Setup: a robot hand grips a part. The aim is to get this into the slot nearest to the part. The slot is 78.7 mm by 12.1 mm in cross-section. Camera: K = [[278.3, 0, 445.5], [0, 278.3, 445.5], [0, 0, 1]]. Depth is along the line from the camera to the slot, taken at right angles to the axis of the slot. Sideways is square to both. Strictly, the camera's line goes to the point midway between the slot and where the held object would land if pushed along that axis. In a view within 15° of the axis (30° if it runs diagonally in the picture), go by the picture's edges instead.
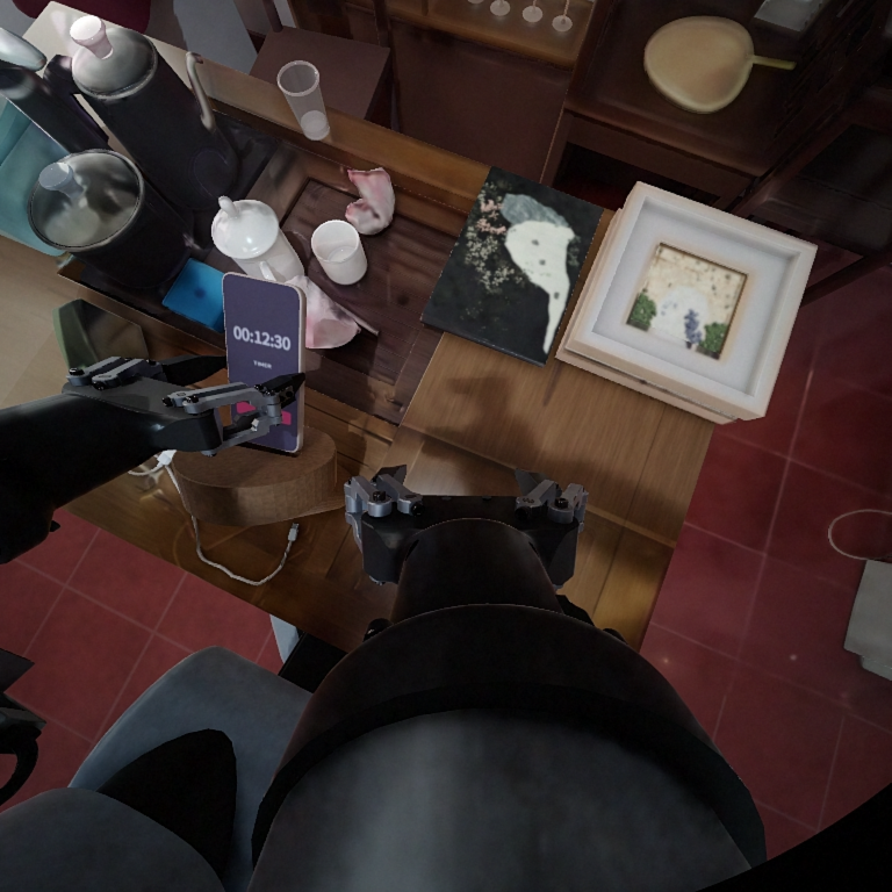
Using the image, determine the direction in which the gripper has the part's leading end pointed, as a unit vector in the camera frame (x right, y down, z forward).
[-0.20, 0.92, 0.34]
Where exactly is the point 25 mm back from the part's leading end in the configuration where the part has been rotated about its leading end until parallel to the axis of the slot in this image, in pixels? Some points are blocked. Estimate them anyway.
(265, 424)
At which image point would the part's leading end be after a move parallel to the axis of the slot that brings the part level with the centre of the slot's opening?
(267, 446)
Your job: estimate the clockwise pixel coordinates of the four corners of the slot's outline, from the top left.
(224, 443), (233, 438), (303, 453), (296, 458)
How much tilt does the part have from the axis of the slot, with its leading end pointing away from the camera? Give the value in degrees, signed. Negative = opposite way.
-3.4
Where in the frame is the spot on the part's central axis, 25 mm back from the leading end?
(267, 423)
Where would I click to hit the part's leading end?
(267, 445)
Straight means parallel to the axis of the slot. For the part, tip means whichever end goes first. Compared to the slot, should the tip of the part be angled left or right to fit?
Right.
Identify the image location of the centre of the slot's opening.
(264, 448)
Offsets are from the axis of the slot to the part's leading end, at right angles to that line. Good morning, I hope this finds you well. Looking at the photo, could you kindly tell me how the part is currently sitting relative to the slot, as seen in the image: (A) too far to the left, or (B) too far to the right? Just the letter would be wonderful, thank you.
B
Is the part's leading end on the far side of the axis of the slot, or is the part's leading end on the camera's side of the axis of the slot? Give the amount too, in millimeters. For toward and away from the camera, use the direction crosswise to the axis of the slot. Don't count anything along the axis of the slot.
Hard to tell from this view: somewhere between 5.0 mm to the camera's side and 7.0 mm to the far side. A closer look or another angle would help.
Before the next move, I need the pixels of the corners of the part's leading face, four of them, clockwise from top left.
(236, 440), (243, 438), (298, 451), (293, 454)
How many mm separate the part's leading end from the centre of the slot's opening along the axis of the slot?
0.7 mm
